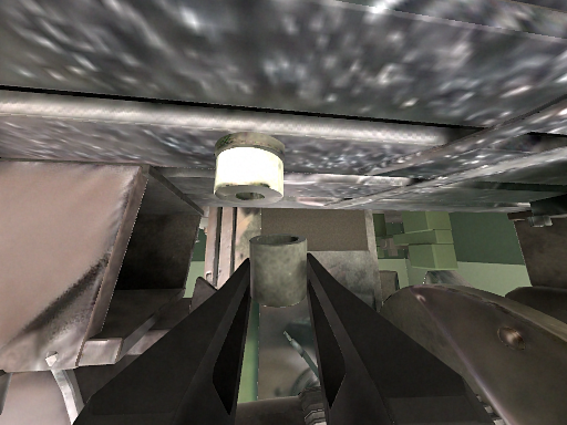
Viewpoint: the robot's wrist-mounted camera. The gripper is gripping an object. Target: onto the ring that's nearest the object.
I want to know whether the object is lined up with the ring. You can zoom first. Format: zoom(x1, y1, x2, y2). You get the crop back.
zoom(180, 140, 410, 370)
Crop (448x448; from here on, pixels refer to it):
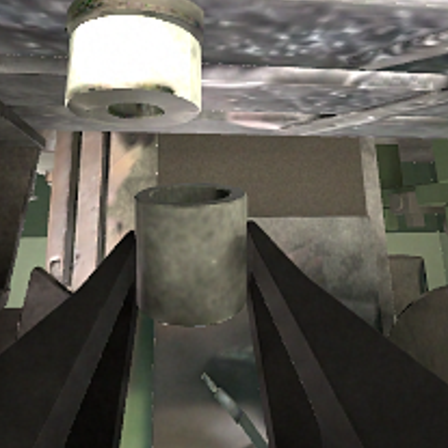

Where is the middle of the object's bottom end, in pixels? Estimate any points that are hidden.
[191, 192]

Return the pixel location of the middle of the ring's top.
[135, 111]

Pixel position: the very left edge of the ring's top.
[66, 109]

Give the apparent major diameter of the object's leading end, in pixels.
112

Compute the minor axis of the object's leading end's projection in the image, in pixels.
24

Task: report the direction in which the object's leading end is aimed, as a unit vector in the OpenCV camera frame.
[-0.01, -1.00, -0.07]

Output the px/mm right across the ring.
3.3

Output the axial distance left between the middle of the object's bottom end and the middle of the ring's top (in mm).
24

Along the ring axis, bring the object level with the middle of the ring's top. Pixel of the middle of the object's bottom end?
[190, 116]

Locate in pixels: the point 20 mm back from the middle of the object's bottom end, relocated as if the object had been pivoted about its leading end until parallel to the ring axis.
[191, 261]

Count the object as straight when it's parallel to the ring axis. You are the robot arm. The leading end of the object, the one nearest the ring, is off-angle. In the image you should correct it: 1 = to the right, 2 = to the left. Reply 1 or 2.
1

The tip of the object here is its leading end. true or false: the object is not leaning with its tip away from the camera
true

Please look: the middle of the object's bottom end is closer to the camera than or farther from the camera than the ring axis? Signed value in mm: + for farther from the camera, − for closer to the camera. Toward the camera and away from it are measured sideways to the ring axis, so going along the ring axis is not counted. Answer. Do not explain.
4
